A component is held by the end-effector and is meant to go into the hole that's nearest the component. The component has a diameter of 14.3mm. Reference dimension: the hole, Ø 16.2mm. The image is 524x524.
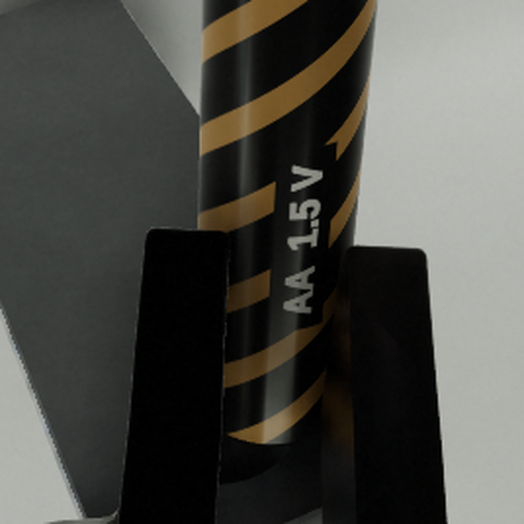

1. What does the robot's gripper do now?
Tilt the component's back end 10° to the left and 7° toward the viewer, pivoting on its leading end. Shift the component 0.0046 m to the left and 0.0012 m away from the viewer. Then push it straight in.
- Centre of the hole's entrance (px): (223, 418)
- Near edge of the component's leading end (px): (279, 450)
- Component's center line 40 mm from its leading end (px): (286, 42)
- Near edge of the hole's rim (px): (235, 482)
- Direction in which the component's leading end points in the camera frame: [-0.01, 0.84, 0.55]
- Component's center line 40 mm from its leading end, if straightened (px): (210, 85)
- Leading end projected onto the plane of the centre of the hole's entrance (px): (269, 418)
